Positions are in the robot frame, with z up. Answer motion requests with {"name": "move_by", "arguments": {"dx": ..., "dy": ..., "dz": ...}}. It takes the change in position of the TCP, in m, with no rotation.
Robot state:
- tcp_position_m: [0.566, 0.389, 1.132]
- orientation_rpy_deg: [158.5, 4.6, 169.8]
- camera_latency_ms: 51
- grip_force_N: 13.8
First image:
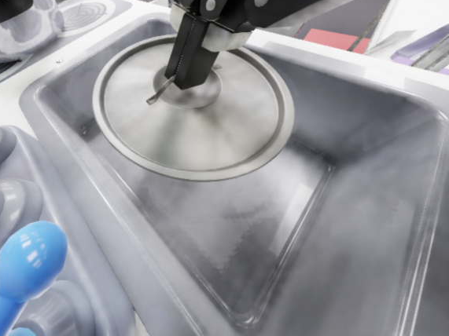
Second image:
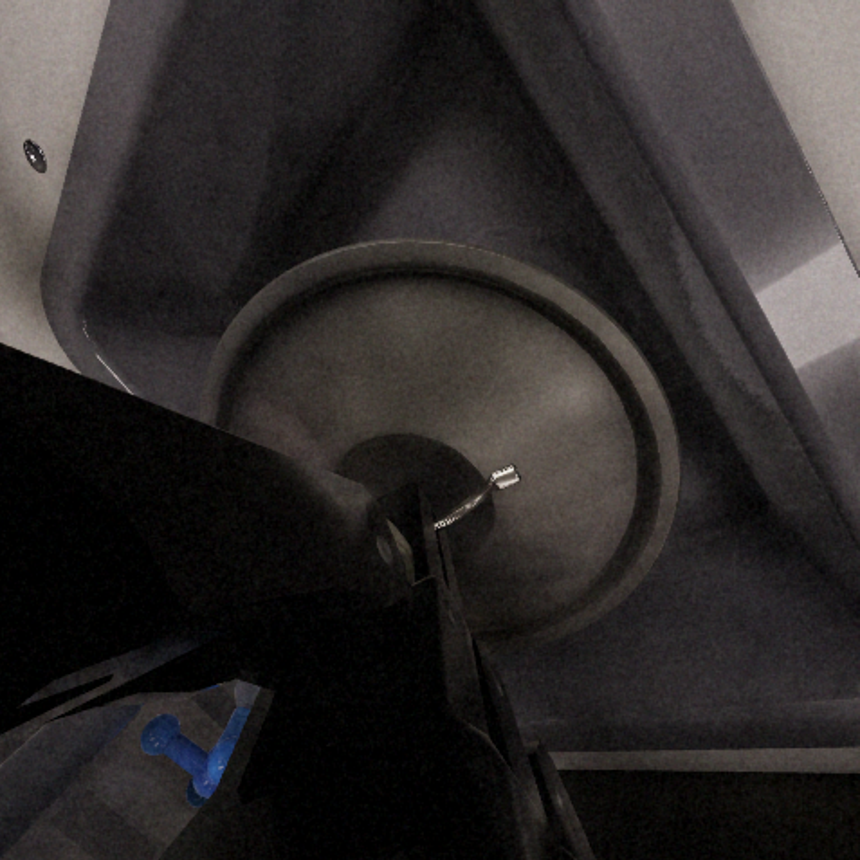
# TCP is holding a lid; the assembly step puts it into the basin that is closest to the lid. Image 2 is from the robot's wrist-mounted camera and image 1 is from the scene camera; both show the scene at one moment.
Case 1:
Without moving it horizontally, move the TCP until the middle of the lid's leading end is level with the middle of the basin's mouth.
{"name": "move_by", "arguments": {"dx": 0.000, "dy": 0.000, "dz": -0.007}}
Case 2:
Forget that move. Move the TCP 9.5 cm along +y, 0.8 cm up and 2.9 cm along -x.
{"name": "move_by", "arguments": {"dx": -0.029, "dy": 0.095, "dz": 0.008}}
